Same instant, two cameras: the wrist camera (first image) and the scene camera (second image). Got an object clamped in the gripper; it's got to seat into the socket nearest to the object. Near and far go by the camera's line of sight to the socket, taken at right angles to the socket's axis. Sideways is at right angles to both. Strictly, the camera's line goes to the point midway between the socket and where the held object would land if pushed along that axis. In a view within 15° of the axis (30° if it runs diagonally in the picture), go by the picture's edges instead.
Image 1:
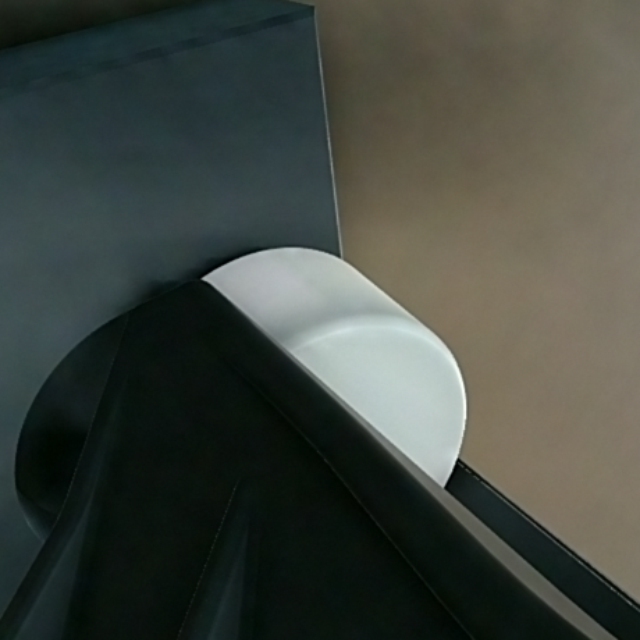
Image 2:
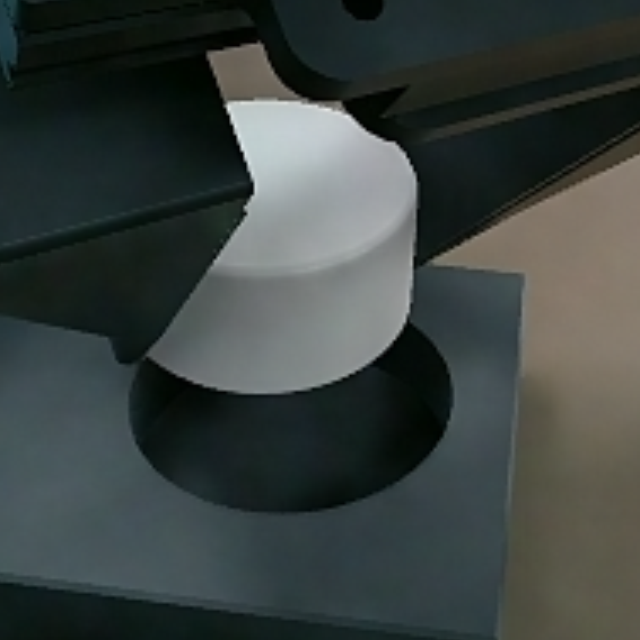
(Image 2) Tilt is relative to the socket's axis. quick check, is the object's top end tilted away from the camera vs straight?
no
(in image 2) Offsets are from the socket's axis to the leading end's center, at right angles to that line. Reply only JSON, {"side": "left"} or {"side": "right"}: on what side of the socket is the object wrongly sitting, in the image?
{"side": "left"}
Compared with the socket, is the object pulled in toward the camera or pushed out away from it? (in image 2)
Pushed out
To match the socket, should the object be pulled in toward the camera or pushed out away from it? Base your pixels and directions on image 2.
Pulled in
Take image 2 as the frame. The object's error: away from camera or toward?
Away from the camera.
